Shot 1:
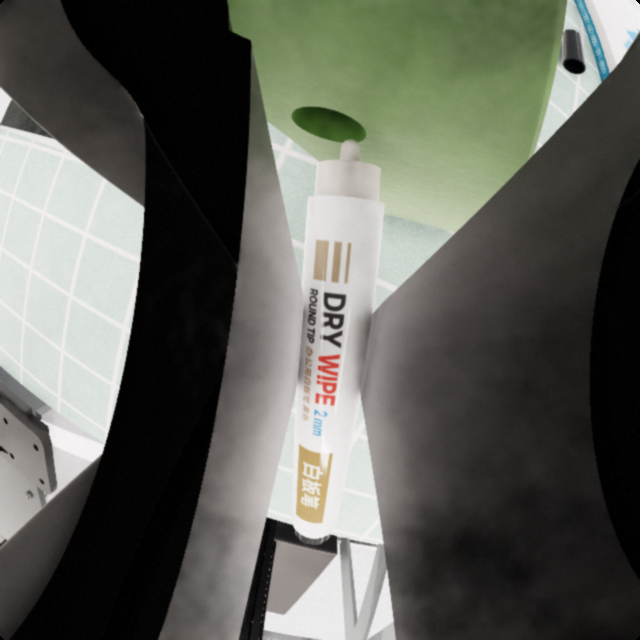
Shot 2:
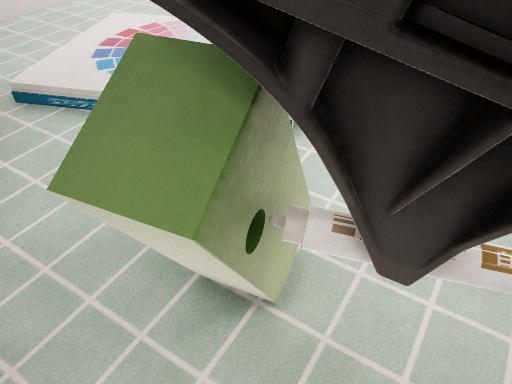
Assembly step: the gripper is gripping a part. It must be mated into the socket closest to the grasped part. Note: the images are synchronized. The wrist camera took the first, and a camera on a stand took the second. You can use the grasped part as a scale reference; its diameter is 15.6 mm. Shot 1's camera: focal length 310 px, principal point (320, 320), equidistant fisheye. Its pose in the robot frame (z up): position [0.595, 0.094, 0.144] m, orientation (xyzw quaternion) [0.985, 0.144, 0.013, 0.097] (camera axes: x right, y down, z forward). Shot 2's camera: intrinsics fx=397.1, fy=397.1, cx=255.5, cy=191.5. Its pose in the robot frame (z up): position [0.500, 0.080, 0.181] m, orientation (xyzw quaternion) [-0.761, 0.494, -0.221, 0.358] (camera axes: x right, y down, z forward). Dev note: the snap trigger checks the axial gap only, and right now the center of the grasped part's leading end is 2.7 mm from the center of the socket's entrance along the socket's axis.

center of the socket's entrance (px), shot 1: (328, 126)
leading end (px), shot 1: (351, 139)
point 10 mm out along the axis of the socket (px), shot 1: (315, 166)
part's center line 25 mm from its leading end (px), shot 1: (341, 256)
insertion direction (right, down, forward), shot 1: [0.29, -0.94, -0.19]
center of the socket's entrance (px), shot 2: (255, 231)
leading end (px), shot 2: (269, 218)
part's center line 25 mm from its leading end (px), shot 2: (338, 233)
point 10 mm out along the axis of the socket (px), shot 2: (282, 240)
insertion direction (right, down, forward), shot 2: [-0.91, -0.26, 0.33]
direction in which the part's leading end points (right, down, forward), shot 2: [-0.97, -0.20, 0.11]
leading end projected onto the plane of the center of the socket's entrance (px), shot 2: (262, 216)
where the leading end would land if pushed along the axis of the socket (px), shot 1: (354, 128)
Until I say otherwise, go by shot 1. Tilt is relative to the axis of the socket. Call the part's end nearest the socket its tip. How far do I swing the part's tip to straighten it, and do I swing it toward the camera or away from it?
5.2°, away from the camera
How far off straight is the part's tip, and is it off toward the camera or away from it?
5.2°, toward the camera
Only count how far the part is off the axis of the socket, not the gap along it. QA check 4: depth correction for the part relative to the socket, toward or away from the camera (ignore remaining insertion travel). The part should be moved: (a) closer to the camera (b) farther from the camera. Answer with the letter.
b
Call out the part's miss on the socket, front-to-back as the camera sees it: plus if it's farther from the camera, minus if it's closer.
-2.8 mm
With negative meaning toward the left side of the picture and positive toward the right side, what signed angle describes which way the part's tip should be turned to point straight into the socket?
+12.5°
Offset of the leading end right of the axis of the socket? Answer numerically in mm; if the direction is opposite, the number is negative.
+5.4
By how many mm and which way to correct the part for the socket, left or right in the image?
5.4 mm left
